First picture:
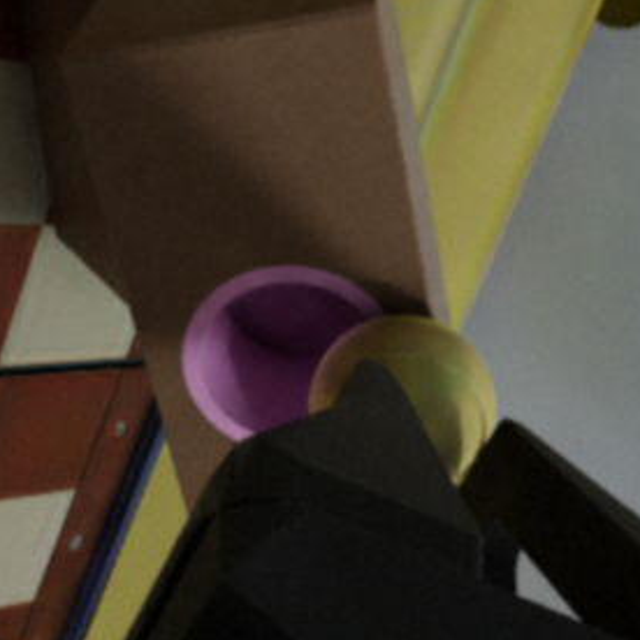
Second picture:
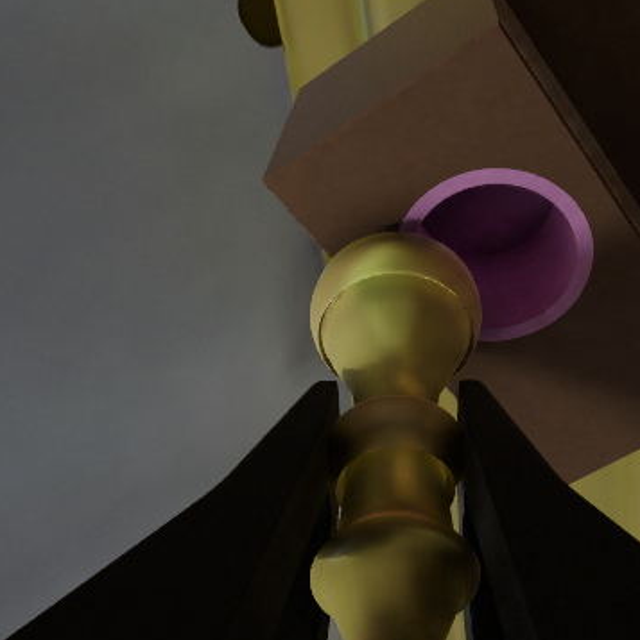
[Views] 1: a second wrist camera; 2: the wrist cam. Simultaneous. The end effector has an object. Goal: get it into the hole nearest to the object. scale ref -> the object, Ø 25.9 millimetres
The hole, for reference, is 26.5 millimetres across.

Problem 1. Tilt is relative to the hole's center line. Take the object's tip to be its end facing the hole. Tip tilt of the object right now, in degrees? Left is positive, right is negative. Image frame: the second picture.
+2°

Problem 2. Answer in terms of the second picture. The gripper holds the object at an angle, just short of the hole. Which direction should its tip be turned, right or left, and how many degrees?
Right, 2 degrees

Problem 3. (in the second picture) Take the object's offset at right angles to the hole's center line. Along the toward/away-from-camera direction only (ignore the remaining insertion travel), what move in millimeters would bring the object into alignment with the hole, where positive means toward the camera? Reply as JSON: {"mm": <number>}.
{"mm": 4.2}

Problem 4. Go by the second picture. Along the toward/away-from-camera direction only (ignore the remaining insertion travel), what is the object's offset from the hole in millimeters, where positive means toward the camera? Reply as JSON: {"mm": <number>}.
{"mm": -4.2}

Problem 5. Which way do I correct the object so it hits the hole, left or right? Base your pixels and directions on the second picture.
right
